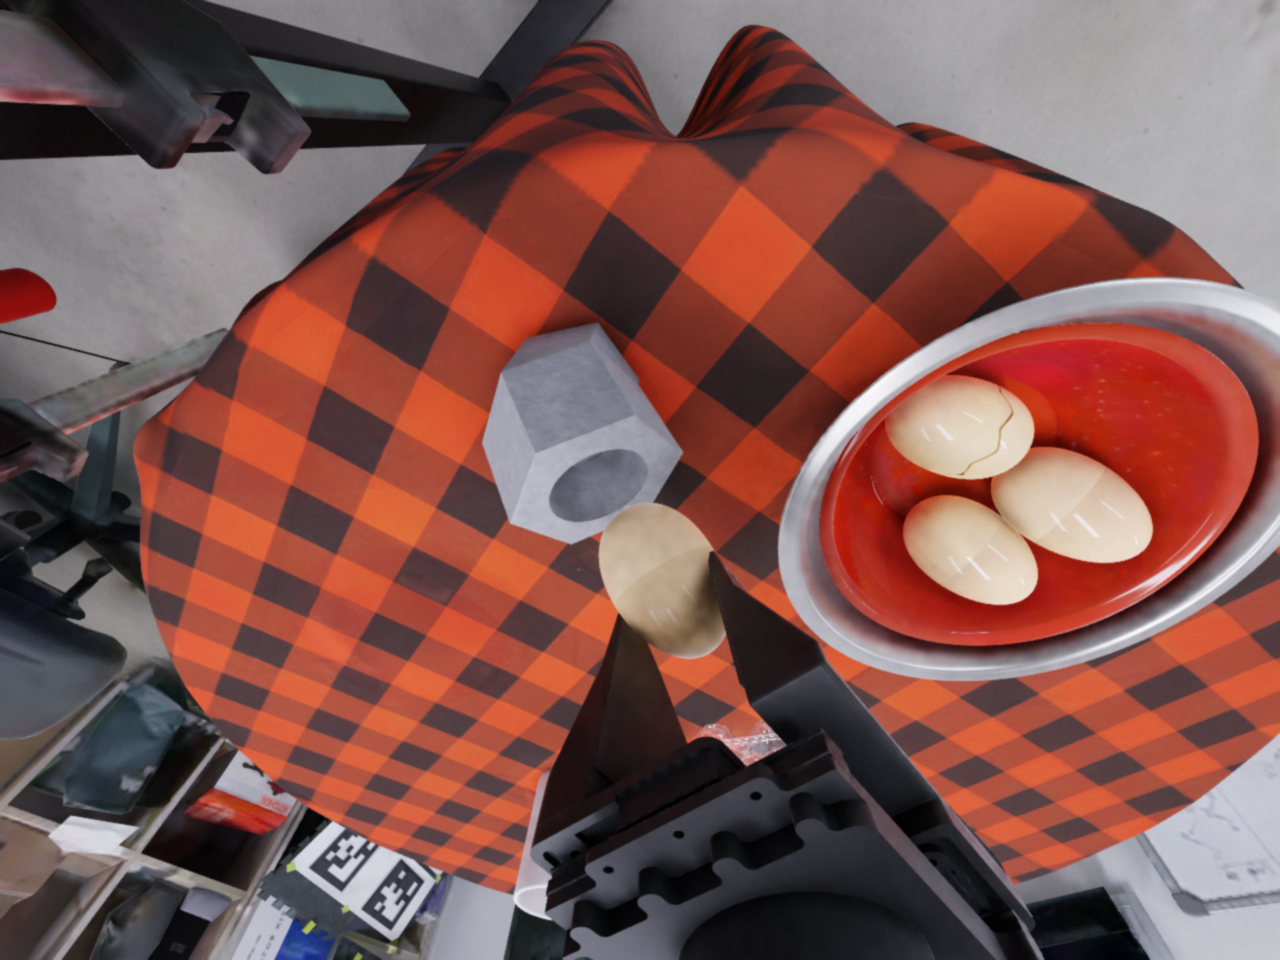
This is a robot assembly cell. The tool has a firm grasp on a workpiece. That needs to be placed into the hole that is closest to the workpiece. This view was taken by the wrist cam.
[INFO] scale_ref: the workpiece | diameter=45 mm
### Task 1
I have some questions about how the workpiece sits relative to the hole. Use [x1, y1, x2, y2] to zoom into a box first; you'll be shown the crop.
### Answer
[430, 350, 750, 670]
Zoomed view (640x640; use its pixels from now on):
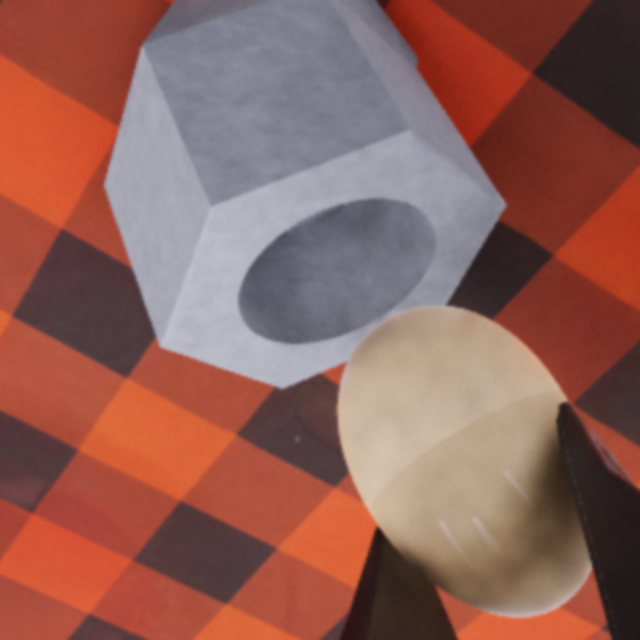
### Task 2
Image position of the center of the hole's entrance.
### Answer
(340, 275)
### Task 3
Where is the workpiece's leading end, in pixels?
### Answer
(386, 324)
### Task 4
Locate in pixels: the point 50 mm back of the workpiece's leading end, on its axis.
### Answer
(517, 533)
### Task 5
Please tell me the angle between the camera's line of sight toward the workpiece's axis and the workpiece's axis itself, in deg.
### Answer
72.1 degrees
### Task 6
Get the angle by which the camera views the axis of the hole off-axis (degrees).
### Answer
54.9 degrees
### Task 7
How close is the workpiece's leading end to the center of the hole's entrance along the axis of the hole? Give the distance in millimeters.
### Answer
16.2 mm
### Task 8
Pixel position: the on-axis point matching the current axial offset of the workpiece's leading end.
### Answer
(368, 332)
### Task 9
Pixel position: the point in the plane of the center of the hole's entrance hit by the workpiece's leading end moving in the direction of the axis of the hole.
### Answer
(357, 267)
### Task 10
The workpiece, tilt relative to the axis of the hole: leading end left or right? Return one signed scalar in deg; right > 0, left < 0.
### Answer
-4.5
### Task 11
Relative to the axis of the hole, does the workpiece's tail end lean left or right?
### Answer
right
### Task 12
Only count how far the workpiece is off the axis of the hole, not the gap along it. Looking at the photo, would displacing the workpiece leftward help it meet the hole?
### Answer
Yes
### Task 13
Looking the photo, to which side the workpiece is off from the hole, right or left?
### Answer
Right
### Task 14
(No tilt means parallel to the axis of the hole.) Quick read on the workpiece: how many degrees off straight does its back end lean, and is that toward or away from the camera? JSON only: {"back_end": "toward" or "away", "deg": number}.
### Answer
{"back_end": "away", "deg": 13.5}
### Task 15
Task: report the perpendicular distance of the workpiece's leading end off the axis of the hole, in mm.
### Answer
4.2 mm
